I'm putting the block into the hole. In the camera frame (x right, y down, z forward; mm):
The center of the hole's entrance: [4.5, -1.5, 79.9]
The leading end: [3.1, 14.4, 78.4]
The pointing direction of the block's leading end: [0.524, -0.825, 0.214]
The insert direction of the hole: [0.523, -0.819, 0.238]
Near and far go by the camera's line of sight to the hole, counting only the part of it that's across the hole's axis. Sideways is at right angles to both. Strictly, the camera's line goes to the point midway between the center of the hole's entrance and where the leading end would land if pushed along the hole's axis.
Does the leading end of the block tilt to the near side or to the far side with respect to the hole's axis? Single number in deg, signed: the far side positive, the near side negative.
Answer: -1
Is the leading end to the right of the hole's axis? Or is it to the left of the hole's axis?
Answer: Right
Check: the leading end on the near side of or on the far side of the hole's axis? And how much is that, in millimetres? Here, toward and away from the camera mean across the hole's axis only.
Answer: Far side, 2.5 mm
